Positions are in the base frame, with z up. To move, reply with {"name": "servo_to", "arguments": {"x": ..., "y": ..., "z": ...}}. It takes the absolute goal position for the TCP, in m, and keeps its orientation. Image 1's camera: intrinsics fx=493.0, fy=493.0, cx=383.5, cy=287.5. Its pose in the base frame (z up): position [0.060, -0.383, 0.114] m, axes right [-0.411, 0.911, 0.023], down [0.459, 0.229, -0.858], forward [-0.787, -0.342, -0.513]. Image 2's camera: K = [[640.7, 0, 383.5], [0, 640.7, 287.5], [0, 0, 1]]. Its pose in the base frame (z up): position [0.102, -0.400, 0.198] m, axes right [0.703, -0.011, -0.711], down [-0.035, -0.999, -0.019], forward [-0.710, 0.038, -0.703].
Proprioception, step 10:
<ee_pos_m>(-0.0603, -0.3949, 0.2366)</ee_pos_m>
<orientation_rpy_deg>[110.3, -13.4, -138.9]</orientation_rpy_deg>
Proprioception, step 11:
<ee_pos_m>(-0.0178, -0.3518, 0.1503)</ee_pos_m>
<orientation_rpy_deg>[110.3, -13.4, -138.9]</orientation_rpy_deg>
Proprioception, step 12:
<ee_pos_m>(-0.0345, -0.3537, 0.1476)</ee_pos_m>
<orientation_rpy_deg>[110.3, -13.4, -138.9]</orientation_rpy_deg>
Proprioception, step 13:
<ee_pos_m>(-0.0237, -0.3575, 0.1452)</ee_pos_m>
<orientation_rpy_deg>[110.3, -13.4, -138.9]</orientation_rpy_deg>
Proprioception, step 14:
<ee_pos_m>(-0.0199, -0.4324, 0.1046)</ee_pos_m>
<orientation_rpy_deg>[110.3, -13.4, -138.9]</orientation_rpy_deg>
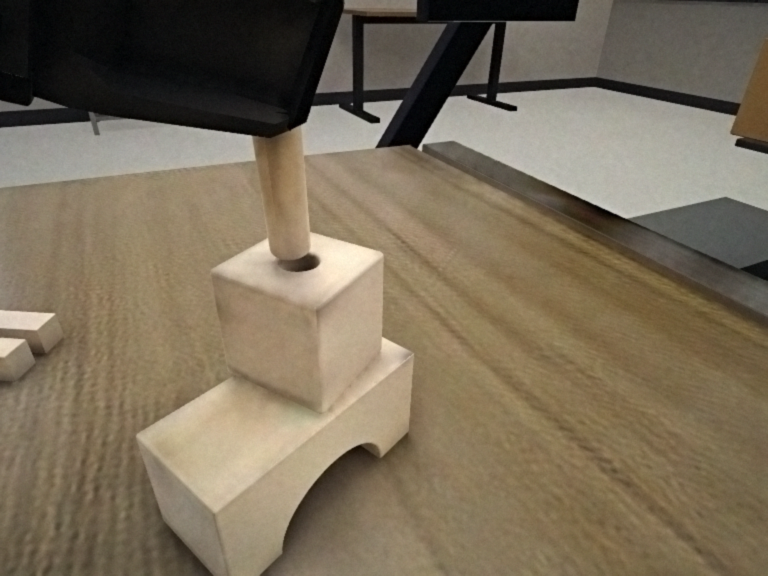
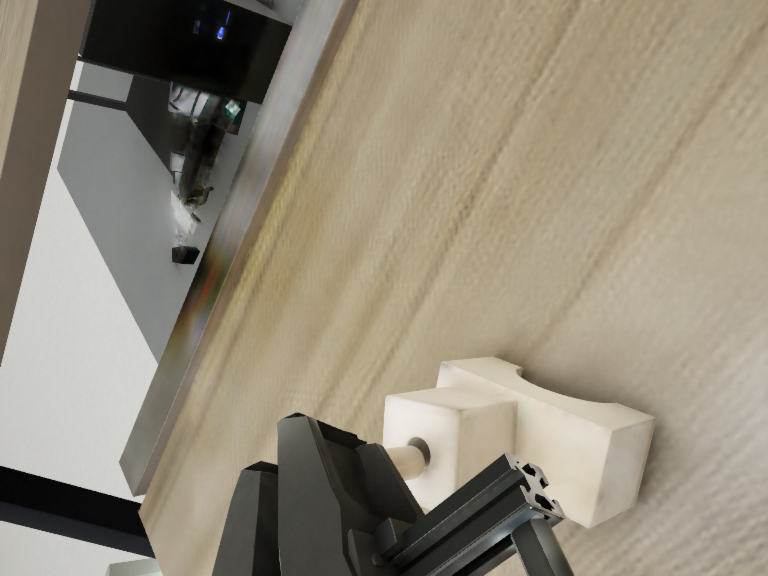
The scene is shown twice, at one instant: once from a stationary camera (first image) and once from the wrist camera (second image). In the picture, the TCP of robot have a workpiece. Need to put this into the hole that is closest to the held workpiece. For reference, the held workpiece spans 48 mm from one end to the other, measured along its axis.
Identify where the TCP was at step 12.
(-0.0345, -0.3537, 0.1476)
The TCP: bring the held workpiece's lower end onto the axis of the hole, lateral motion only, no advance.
{"name": "servo_to", "arguments": {"x": -0.0205, "y": -0.4307, "z": 0.1046}}
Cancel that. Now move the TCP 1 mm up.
{"name": "servo_to", "arguments": {"x": -0.0199, "y": -0.4324, "z": 0.1056}}
